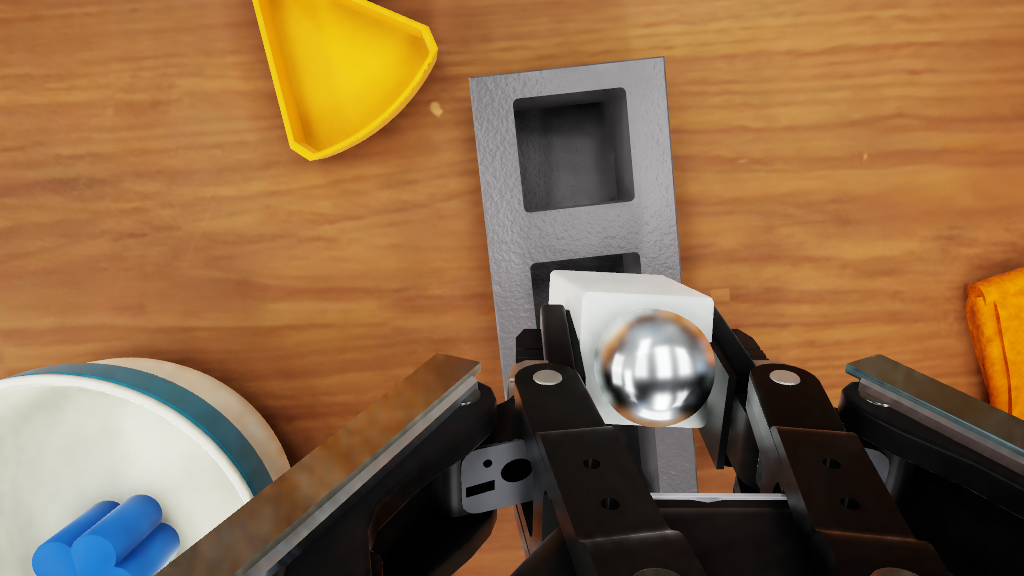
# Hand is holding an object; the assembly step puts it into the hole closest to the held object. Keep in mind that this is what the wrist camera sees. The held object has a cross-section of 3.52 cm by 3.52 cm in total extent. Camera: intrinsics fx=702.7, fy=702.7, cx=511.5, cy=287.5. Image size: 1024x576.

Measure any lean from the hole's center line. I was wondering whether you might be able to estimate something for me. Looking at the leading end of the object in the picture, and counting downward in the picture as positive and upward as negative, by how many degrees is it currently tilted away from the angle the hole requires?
+5°
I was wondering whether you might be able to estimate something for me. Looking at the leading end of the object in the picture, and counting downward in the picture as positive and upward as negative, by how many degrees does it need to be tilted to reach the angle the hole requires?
-5°
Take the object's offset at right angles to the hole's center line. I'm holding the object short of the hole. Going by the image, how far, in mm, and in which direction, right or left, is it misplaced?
2 mm, right
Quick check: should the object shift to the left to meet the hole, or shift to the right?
It should shift to the left.
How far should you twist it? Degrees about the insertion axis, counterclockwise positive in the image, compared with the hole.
+9
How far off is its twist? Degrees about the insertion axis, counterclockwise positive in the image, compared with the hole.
-9
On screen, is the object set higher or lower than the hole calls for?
lower
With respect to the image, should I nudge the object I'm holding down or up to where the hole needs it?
up
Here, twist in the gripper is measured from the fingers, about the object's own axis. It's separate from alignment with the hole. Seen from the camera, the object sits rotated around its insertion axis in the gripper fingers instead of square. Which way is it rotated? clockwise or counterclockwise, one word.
clockwise
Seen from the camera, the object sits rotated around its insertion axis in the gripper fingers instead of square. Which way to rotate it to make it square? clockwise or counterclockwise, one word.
counterclockwise
